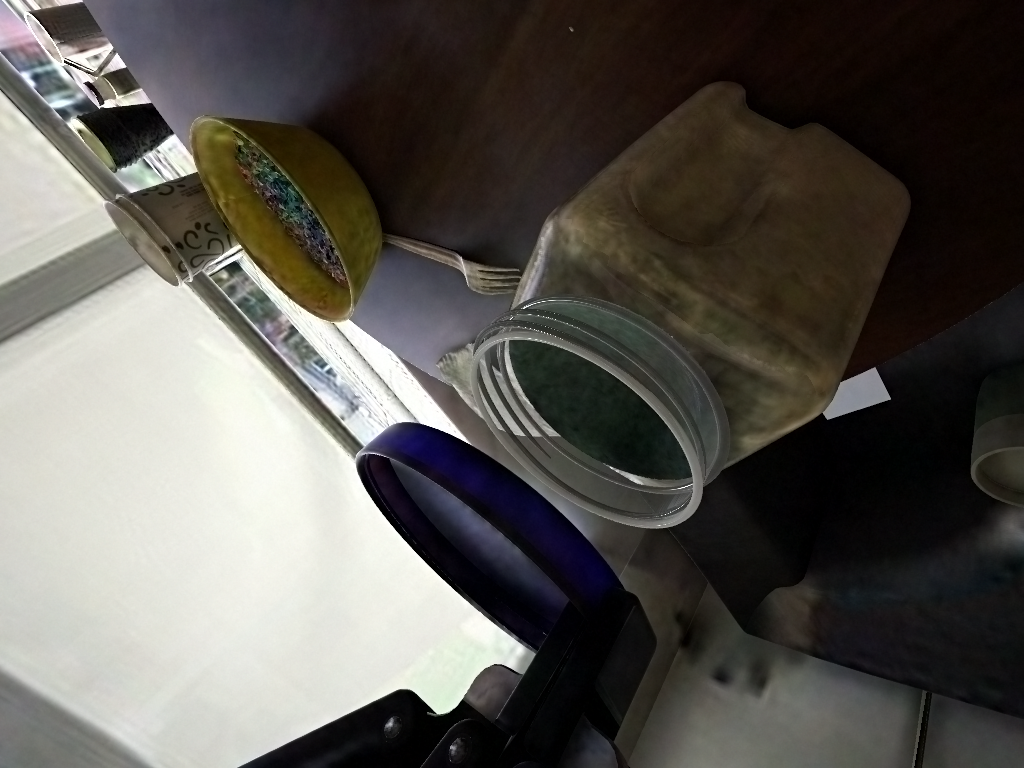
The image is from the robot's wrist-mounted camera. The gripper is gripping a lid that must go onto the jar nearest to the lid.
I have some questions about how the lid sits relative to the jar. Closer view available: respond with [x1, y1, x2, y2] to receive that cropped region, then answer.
[230, 188, 810, 768]
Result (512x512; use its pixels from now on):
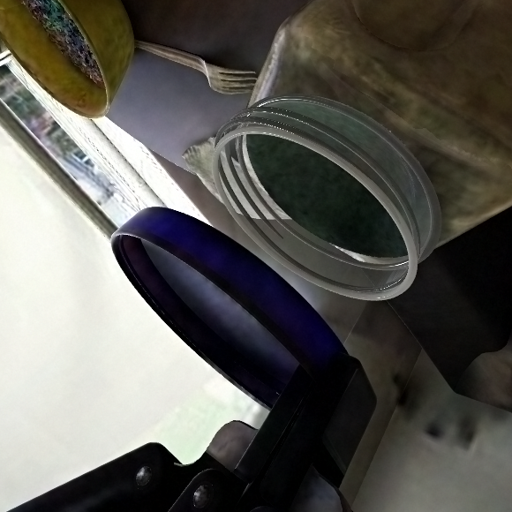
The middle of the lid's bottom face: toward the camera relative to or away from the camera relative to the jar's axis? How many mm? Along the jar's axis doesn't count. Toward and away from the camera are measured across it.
Away, 18.7 mm
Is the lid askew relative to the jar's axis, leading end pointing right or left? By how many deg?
Right, 1.0°
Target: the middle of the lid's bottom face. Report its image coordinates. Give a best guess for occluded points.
(237, 307)
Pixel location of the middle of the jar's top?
(300, 223)
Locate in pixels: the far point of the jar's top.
(273, 259)
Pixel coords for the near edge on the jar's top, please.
(344, 164)
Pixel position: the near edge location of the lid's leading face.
(270, 264)
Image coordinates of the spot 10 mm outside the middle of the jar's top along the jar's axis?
(285, 243)
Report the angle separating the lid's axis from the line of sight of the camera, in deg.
74.1°
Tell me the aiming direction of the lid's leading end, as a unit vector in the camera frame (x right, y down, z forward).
[0.60, -0.63, 0.50]
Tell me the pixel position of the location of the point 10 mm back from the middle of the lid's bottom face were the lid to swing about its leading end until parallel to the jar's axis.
(220, 330)
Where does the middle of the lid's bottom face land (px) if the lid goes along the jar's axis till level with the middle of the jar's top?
(287, 241)
